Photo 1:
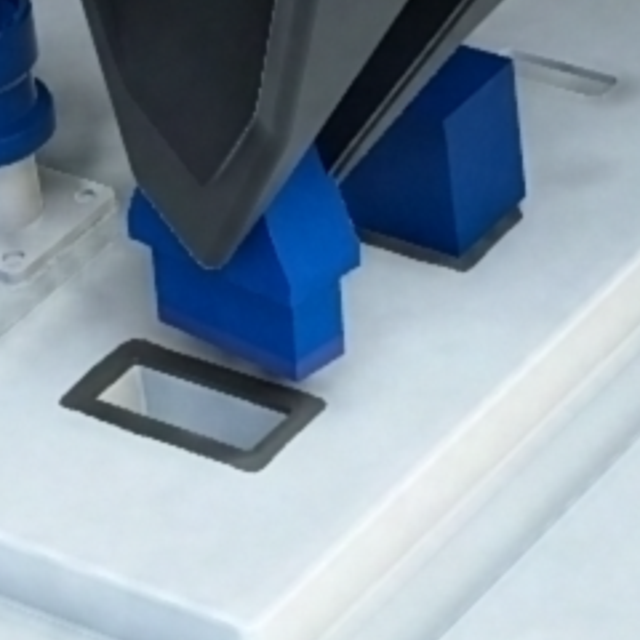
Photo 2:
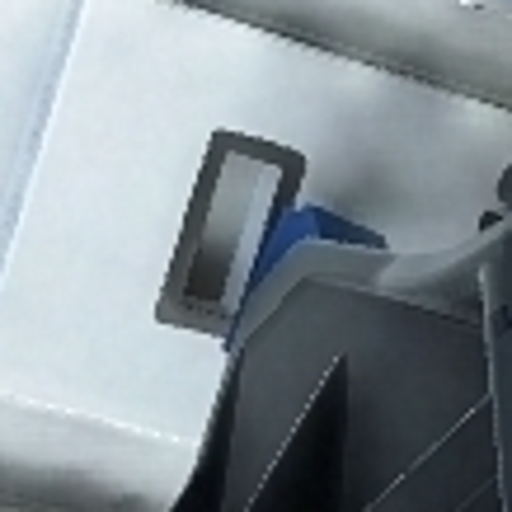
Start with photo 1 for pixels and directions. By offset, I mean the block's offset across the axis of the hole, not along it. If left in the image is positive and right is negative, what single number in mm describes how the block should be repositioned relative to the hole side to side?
+7 mm
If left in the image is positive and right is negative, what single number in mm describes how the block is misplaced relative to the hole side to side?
-7 mm
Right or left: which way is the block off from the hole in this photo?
It's off to the right.
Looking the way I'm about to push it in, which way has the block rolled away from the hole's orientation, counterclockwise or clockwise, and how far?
Clockwise, 7°.
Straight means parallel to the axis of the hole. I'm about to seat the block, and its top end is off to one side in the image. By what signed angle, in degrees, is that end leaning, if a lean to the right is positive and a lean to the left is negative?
3°
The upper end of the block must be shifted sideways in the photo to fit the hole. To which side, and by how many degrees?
Left, 3°
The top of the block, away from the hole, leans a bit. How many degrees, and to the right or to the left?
3° to the right
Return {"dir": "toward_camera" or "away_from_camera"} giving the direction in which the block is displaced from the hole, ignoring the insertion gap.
{"dir": "away_from_camera"}
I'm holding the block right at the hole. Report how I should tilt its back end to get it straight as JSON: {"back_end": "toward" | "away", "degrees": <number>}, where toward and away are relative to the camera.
{"back_end": "toward", "degrees": 3}
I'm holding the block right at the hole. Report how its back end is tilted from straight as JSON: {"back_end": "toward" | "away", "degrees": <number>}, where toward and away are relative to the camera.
{"back_end": "away", "degrees": 3}
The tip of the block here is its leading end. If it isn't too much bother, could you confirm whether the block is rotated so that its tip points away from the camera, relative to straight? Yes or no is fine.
No
